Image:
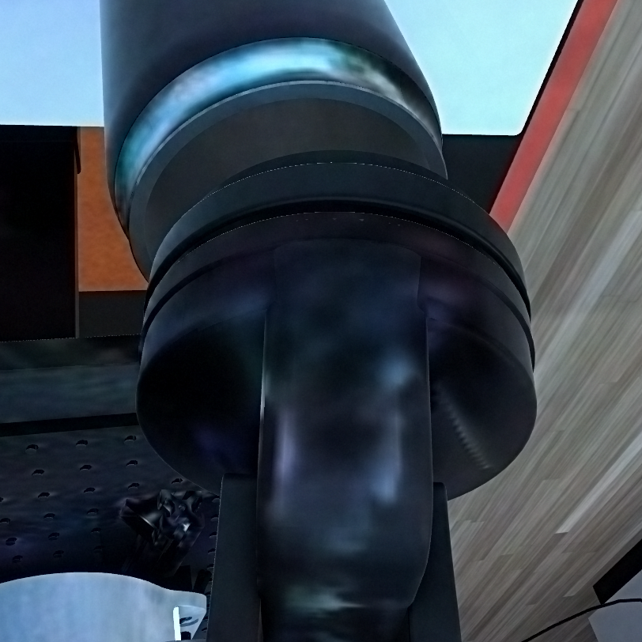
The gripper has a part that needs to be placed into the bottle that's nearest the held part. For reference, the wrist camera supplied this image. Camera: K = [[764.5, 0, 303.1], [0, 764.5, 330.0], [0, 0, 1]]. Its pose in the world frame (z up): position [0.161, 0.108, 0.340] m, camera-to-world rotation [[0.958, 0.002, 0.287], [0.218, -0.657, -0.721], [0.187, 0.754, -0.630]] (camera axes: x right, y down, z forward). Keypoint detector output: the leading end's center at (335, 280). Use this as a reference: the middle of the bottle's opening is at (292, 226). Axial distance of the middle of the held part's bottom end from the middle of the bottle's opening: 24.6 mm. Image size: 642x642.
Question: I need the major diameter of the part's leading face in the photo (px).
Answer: 324
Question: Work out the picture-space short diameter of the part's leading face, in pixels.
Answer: 225
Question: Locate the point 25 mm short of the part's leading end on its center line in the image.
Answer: (334, 374)
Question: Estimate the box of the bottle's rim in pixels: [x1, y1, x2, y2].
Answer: [143, 97, 432, 322]
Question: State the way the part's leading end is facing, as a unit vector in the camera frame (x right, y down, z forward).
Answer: [0.04, -0.77, 0.63]
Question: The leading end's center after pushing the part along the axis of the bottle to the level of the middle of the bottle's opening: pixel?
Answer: (313, 206)
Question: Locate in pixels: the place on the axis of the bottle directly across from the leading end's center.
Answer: (312, 300)
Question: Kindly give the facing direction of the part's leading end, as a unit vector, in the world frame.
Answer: [0.21, 0.06, -0.97]
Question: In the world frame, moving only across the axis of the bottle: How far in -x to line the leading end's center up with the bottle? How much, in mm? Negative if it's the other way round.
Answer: 3.8
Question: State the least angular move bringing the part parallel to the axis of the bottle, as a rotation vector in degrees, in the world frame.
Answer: [-4, 12, 0]
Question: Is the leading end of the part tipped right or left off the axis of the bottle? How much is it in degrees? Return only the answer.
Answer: 12.7° right
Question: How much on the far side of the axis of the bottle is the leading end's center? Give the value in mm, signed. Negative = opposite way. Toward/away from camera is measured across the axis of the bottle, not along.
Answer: -4.1
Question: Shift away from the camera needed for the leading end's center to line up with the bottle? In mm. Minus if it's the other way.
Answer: 4.1
